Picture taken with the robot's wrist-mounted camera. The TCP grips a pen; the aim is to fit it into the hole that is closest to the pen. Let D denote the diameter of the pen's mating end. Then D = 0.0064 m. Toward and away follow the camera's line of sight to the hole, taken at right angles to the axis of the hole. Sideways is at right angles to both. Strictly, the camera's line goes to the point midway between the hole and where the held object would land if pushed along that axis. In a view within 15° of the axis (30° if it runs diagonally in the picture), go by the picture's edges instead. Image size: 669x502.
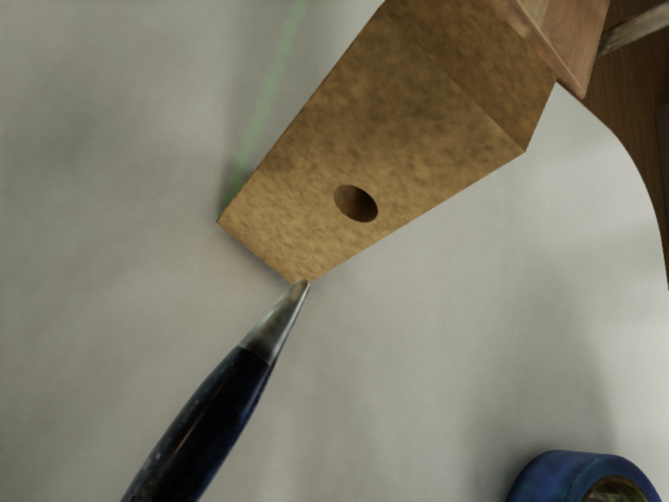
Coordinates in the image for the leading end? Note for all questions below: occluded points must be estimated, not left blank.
x=305, y=281
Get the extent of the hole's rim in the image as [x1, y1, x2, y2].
[333, 184, 377, 222]
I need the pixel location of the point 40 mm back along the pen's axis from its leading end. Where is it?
x=183, y=463
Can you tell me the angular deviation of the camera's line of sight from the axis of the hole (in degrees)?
52 degrees
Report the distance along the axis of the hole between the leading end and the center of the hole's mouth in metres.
0.0258 m
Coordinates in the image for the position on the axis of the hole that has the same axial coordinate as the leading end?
x=301, y=284
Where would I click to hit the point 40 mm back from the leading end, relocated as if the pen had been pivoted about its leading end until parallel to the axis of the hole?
x=184, y=462
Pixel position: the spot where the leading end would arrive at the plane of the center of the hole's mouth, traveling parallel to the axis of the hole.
x=360, y=199
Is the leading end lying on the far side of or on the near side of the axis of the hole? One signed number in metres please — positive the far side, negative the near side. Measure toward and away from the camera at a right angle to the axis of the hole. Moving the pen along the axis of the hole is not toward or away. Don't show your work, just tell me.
-0.0025
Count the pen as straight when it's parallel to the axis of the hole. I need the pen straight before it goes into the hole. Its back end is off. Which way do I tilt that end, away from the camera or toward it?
Toward the camera.
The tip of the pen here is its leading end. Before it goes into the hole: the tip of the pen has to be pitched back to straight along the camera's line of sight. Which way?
Away from the lens
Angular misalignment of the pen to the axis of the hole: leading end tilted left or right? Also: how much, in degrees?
0 degrees
